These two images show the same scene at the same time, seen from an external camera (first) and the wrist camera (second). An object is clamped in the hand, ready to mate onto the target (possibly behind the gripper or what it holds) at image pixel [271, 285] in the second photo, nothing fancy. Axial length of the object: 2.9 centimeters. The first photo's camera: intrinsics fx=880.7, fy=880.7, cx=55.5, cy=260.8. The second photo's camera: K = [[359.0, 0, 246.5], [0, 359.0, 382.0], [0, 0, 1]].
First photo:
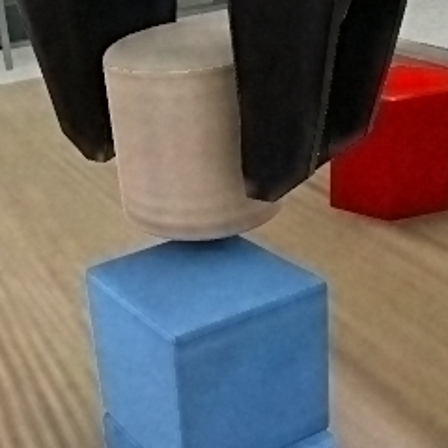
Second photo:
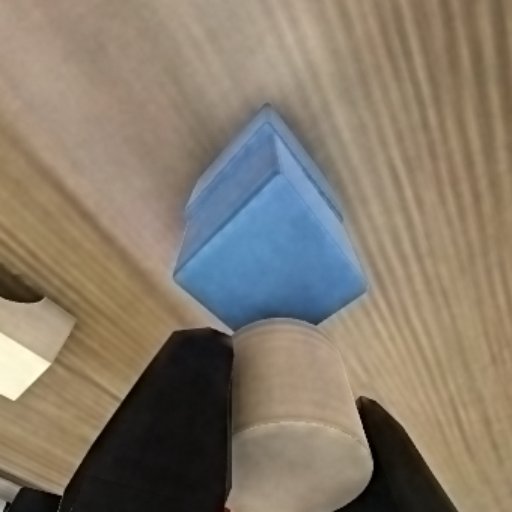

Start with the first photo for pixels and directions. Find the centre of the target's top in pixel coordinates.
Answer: (199, 272)

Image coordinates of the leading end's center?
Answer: (203, 203)

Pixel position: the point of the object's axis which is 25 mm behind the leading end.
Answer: (191, 68)

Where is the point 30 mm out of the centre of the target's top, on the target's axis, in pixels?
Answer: (186, 89)

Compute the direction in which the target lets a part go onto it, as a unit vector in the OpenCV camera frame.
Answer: [0.13, 0.90, 0.42]

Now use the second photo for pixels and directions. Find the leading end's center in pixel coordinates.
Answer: (277, 370)

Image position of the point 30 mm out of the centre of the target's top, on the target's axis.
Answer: (278, 397)

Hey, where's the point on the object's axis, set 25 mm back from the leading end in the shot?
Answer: (284, 458)

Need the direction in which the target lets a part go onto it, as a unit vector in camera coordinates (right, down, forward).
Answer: [0.02, -0.71, 0.70]

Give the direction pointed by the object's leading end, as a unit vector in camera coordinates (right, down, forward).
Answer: [0.01, -0.66, 0.76]

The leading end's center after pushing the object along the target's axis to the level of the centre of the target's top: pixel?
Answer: (276, 359)

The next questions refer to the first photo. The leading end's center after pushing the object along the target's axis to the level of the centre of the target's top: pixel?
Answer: (205, 223)

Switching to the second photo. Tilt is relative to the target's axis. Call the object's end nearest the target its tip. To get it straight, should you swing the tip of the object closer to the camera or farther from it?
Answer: closer

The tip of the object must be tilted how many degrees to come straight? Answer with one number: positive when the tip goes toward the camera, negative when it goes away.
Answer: +4.5°

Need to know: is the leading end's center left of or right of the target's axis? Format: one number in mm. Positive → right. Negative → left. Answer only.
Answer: 0.1

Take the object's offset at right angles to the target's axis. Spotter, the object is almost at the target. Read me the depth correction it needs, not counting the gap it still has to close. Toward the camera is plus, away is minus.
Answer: +19.7 mm

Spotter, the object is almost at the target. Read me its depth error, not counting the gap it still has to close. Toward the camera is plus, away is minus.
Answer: -19.7 mm

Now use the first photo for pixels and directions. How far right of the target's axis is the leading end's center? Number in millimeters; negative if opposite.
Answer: 1.6

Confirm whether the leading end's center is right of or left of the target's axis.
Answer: right

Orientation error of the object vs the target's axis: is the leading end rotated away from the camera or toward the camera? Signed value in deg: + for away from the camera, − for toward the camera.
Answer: 4.4

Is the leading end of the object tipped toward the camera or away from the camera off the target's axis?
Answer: away
